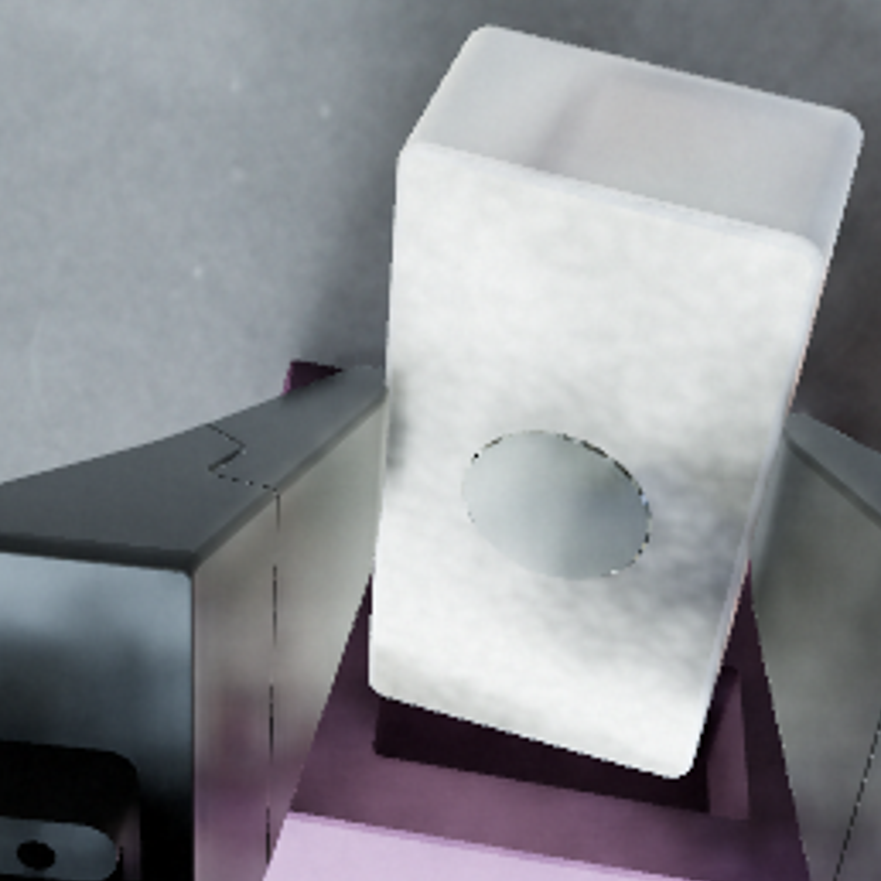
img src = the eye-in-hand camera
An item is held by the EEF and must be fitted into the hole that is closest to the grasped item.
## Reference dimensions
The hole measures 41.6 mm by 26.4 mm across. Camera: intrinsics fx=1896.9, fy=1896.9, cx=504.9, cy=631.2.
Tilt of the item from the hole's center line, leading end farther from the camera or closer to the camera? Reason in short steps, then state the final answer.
Leading end at (548, 670)
50 mm back along its center line: (608, 319)
If it were straight, that would be at (655, 275)
The difference has a component of 45.4 px closer to the camera
At about 4.99 px/mm, that's 45.4 / 4.99 = 9.1 mm
Its rear end leans asin(9.1 / 50) = 10° that way, so its leading end points farther from the camera
Answer: farther
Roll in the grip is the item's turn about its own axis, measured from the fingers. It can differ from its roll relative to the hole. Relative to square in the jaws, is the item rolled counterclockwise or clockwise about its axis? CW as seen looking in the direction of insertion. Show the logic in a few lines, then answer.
Across its leading end, its midline runs from (397, 627) to (703, 714)
Square in the fingers, that would run from (389, 653) to (707, 688)
So it's rolled about 13° clockwise
Answer: clockwise
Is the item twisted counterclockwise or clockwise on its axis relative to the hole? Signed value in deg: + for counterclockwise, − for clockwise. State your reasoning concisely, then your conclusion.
Across its leading end, its midline runs from (397, 627) to (703, 714)
Matched to the hole, that would run from (389, 652) to (707, 689)
So it's rolled about 12° clockwise
Answer: -12
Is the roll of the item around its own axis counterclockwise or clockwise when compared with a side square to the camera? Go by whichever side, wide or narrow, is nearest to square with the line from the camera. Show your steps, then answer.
Across its leading end, its midline runs from (397, 627) to (703, 714)
Square to the camera, that would run from (391, 644) to (706, 697)
So it's rolled about 8° clockwise
Answer: clockwise
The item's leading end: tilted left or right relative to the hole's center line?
right
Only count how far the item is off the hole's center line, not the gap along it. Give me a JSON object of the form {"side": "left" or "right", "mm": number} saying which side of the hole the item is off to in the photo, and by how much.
{"side": "left", "mm": 2.9}
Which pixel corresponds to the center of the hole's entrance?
(565, 708)
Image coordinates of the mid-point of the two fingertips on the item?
(592, 424)
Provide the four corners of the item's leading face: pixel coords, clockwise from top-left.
(425, 565), (722, 648), (682, 786), (366, 694)
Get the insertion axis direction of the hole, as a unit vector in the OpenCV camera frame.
[-0.19, 0.77, 0.61]
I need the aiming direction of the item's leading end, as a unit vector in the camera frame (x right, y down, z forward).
[-0.09, 0.66, 0.74]
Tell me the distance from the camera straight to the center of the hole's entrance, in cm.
21.5 cm
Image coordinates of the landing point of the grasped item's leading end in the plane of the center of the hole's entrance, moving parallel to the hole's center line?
(540, 702)
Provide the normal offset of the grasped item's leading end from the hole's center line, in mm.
2.9
